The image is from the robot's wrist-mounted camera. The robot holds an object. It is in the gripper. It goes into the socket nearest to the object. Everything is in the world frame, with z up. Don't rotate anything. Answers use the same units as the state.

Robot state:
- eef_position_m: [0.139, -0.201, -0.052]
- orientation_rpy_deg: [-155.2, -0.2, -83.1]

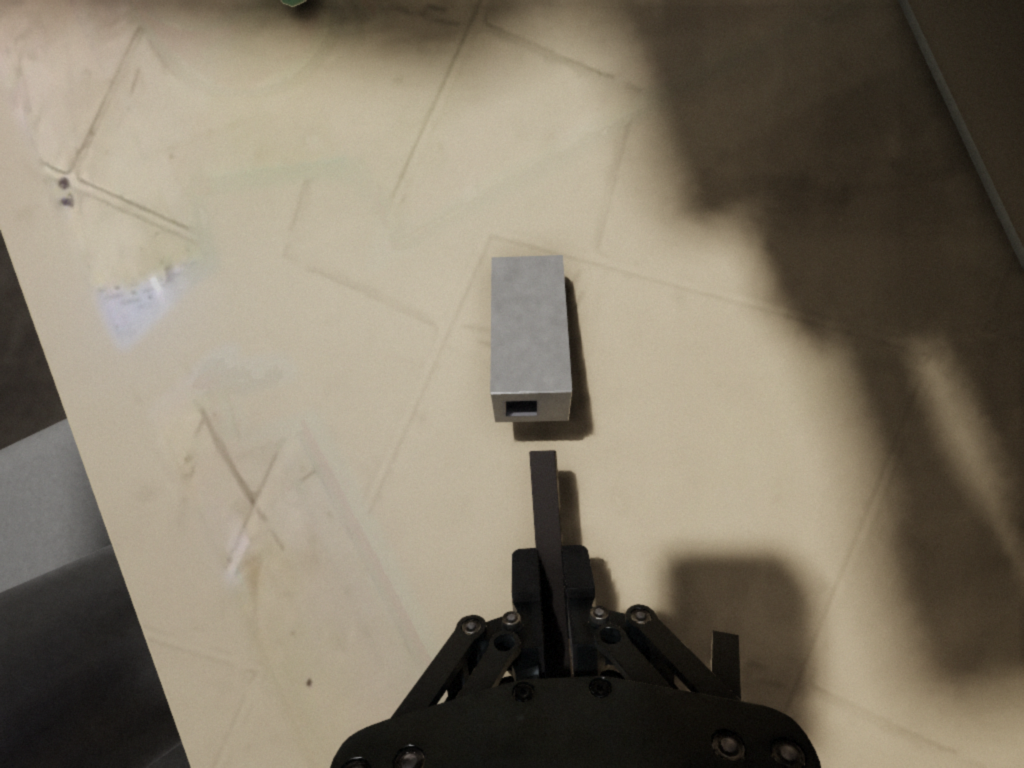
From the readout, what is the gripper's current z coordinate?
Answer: -0.052
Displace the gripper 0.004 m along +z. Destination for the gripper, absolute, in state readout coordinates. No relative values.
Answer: [0.139, -0.201, -0.048]
